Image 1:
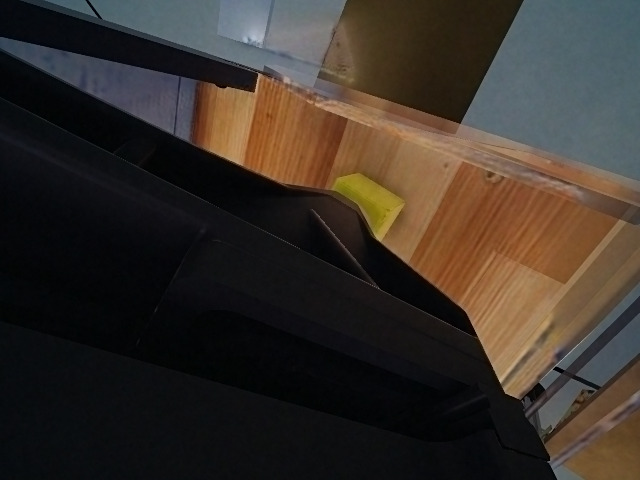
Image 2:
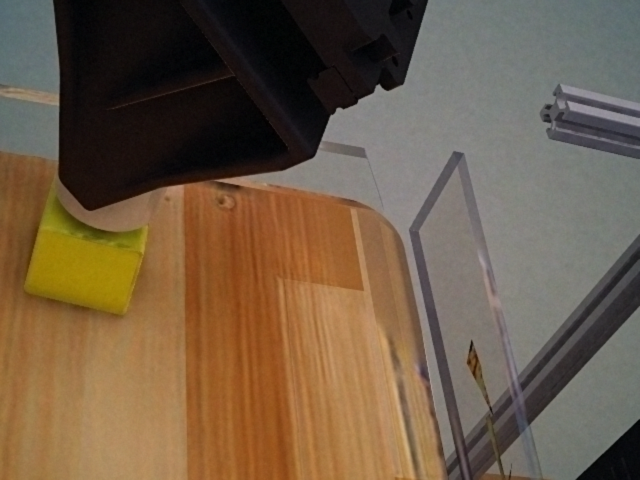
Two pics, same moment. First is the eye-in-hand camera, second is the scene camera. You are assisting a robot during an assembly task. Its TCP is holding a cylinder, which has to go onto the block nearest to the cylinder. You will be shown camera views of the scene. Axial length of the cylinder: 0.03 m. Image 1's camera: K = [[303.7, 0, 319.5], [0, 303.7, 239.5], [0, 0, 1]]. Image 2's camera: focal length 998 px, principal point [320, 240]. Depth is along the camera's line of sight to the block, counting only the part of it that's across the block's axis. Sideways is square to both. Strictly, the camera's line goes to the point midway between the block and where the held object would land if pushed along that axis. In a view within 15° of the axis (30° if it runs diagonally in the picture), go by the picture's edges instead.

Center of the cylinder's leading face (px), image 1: [341, 228]
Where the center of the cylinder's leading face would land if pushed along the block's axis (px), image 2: [103, 208]
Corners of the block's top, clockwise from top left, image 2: [60, 154], [156, 178], [145, 251], [41, 227]
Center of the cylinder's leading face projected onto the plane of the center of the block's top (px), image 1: [346, 225]

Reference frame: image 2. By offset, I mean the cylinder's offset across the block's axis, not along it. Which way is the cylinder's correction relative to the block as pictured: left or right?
Left
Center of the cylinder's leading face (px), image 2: [107, 193]
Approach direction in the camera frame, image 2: [-0.35, 0.65, 0.67]
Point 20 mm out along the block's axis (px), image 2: [116, 150]

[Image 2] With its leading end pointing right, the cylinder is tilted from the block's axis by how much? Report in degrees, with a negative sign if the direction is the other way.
-1

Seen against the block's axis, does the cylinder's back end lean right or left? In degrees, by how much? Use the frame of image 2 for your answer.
Right, 1°
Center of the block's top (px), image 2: [101, 201]
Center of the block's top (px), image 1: [347, 220]

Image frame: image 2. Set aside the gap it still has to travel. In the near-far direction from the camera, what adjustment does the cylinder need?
Move it farther from the camera.

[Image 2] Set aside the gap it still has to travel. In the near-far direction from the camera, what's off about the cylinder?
It's too near the camera.
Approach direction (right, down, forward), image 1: [0.47, -0.26, 0.84]
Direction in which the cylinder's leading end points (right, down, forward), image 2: [-0.37, 0.65, 0.66]
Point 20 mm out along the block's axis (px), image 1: [327, 231]
